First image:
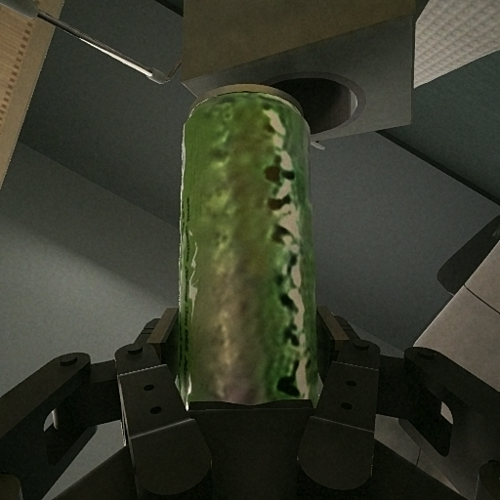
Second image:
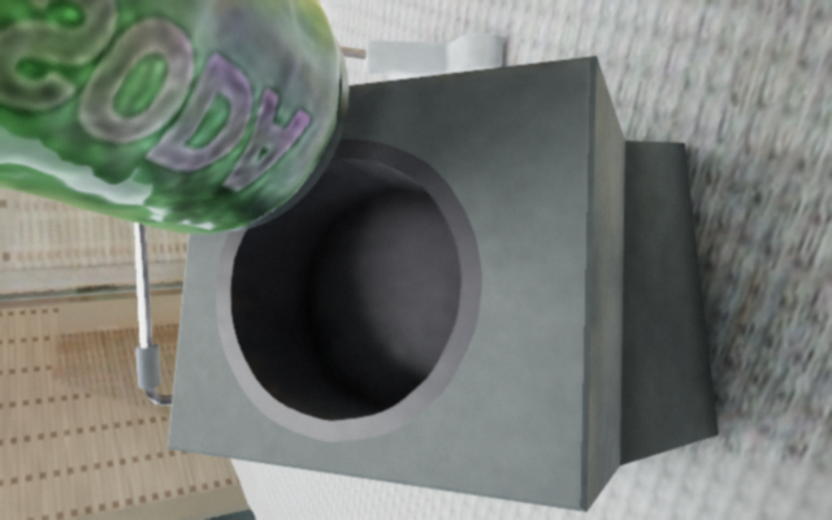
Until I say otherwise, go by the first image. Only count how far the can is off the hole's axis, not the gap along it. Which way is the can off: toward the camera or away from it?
Toward the camera, 28 mm.

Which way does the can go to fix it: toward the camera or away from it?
Away from the camera, 28 mm.

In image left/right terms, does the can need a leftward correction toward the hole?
No

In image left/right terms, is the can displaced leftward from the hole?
Yes

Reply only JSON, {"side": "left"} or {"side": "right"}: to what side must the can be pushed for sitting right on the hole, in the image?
{"side": "right"}
